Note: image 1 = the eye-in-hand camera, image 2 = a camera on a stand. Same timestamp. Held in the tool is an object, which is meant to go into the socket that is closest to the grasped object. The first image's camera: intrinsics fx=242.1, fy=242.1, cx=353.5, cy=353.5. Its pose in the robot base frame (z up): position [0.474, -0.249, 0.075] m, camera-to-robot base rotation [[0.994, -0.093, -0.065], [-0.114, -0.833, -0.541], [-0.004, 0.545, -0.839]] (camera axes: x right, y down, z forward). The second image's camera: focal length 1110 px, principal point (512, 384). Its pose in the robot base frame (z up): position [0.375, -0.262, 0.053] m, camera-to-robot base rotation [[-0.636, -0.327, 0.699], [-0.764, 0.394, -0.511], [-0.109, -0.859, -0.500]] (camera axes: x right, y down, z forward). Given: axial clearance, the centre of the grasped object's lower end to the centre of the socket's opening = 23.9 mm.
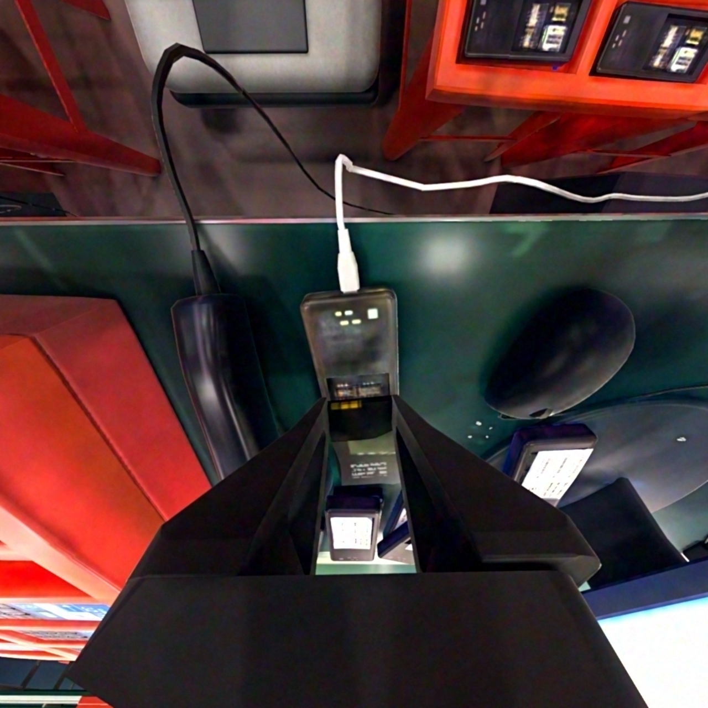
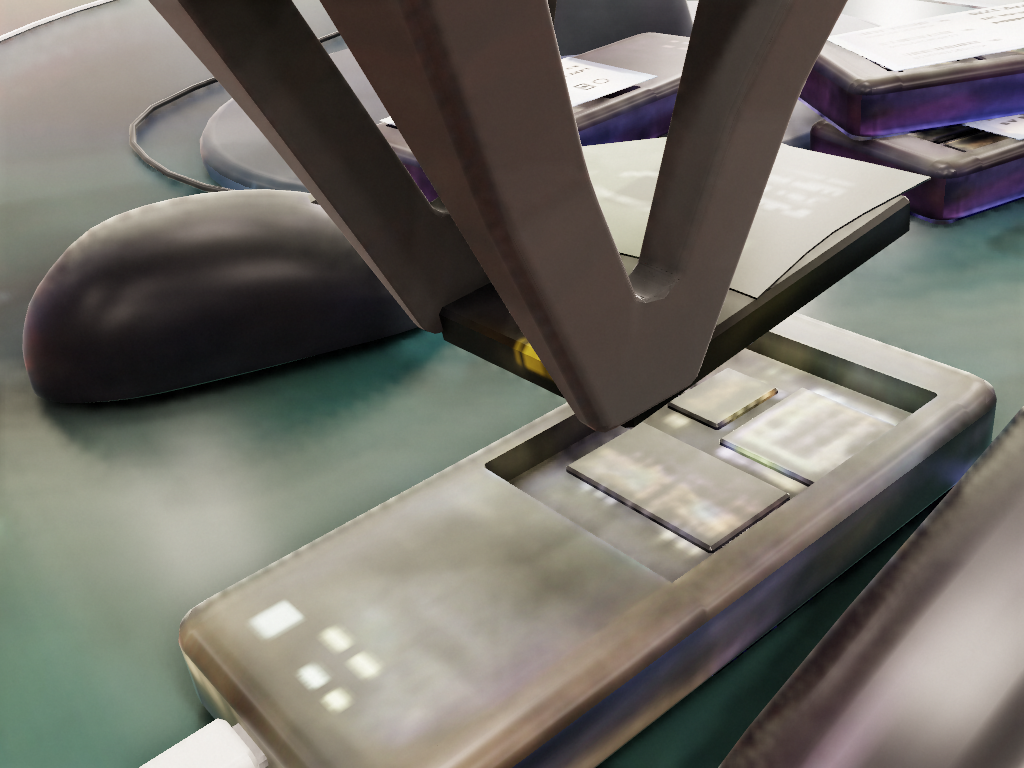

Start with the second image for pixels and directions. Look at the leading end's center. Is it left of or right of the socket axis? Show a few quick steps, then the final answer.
Leading end at (678, 287), socket at (712, 429)
Gap along the axis ≈ 23.9 mm
Pushed straight in, it lands at (683, 441)
Its miss has a component of 29.2 px left
Scale that way ≈ 7.17 px/mm
Offset = 29.2 / 7.17 = 4.1 mm
=> left
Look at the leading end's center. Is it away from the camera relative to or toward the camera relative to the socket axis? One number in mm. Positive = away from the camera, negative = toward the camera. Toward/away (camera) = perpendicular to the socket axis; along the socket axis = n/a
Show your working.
The second image: leading end at (678, 287), socket at (712, 429)
The first image: leading end at (364, 436), socket at (361, 410)
Let g be the gap along the axis, d the offset away from the second image's camera, and s the offset to the right in the second image
s ≈ -4.1 mm
In the second image it looks 18.5 mm out along the axis: 0.84 g + 0.55 d + 0.01 s = 18.5
In the first image it looks 0.7 mm across the axis (right is positive): 0.73 d - 0.68 s = 0.7
Solving: g = 23.9 mm, d = -2.9 mm
=> -2.9
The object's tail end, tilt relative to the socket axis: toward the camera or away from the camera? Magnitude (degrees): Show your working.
If it were straight, the object would be seen about 64° from end-on
It's seen about 60° from end-on
Its tail end leans 64 - 60 = 4° toward the camera, so its leading end points away from the camera
=> toward, 4°
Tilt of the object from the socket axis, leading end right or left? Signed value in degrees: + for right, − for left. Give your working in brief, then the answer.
Leading end at (678, 287)
10 mm back along its center line: (670, 218)
If it were straight, that would be at (675, 215)
The difference has a component of 5.3 px left
At about 8.08 px/mm, that's 5.3 / 8.08 = 0.7 mm
Its tail end leans asin(0.7 / 10) = 4° that way, so its leading end points right
=> 4
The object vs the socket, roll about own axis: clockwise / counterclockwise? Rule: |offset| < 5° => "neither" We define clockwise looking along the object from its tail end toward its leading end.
neither
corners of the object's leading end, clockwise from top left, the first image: (323, 400), (393, 393), (397, 467), (340, 471)
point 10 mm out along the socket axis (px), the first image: (362, 422)
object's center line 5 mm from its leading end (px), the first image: (364, 443)
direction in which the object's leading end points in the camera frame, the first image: [0.01, -0.46, 0.89]
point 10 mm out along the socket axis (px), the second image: (711, 368)
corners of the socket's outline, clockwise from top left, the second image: (479, 466), (741, 320), (941, 394), (672, 584)
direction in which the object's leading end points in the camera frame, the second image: [0.18, 0.82, 0.54]
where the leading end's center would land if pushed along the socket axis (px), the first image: (362, 404)
